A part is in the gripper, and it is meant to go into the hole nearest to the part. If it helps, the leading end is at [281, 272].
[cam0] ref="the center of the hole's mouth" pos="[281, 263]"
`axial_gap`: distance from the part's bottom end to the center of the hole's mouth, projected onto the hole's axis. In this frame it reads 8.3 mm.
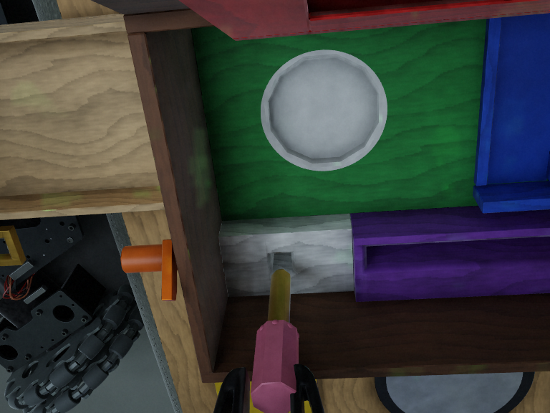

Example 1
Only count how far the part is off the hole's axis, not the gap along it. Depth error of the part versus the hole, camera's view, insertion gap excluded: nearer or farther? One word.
nearer

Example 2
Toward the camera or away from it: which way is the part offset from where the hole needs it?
Toward

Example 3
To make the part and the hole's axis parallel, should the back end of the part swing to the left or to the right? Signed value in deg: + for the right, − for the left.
0
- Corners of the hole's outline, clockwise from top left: [268, 254], [292, 252], [294, 273], [270, 274]
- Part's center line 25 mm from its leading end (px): [278, 324]
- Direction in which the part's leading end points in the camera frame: [0.04, -0.49, 0.87]
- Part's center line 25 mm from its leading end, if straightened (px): [277, 323]
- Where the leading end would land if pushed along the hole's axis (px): [282, 258]
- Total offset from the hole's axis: 0.23 cm
